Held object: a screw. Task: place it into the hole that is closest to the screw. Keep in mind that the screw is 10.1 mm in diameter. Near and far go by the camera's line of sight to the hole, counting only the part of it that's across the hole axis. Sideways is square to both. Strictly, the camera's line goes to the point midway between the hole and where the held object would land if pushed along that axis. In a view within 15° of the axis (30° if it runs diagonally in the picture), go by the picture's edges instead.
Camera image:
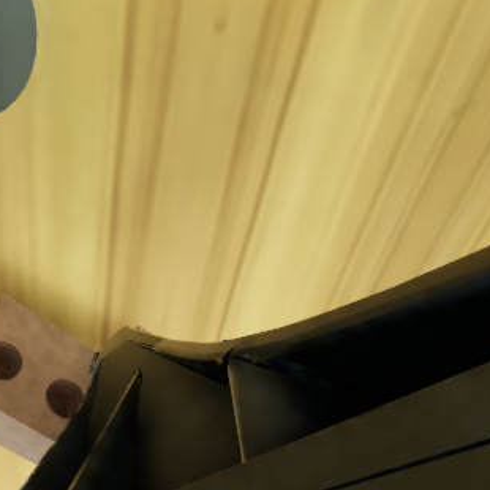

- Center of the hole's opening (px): (65,398)
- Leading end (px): (92,376)
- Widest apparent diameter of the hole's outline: 43 px
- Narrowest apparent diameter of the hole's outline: 36 px
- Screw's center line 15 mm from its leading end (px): (118,351)
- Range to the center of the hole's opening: 14.5 cm
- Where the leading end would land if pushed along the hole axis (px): (75,391)
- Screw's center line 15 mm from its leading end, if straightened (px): (113,356)

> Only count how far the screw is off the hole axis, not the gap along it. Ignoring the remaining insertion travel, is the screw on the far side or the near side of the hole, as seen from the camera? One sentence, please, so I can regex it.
It is on the far side.

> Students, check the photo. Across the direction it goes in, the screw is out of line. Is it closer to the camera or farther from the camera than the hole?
Farther

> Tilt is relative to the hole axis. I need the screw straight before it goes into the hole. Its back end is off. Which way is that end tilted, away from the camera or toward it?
Away from the camera.

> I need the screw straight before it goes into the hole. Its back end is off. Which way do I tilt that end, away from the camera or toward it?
Toward the camera.

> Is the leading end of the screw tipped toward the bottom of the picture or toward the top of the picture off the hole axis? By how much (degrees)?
Down, 0.1°
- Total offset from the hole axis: 5 mm
